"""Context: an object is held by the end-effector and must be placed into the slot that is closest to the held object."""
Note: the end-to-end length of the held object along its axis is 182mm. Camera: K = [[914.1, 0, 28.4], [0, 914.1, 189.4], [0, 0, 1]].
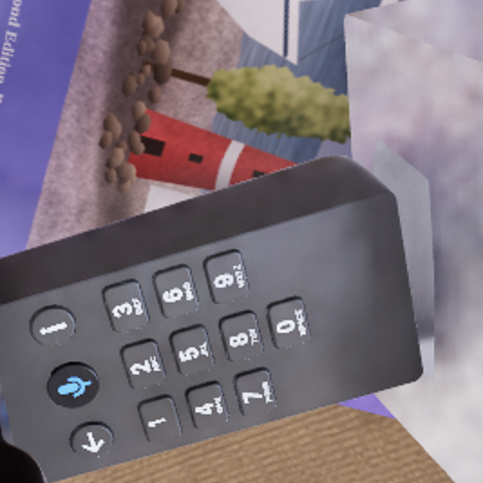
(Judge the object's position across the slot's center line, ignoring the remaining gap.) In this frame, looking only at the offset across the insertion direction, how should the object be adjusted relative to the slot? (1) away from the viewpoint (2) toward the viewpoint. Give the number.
1

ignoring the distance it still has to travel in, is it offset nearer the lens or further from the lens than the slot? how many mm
nearer the lens, 3.8 mm

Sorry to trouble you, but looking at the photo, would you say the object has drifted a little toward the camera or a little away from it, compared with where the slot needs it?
toward

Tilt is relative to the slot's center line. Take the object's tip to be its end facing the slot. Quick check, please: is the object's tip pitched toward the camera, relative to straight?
Yes

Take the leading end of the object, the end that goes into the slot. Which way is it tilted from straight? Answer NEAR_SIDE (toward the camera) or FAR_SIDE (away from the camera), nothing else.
NEAR_SIDE

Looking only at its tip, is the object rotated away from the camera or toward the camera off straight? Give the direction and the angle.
Toward the camera, 8°

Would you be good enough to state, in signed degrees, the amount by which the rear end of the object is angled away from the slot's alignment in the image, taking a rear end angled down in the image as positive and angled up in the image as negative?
+2°

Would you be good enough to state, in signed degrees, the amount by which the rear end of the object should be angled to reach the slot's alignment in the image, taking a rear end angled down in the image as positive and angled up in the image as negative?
-2°
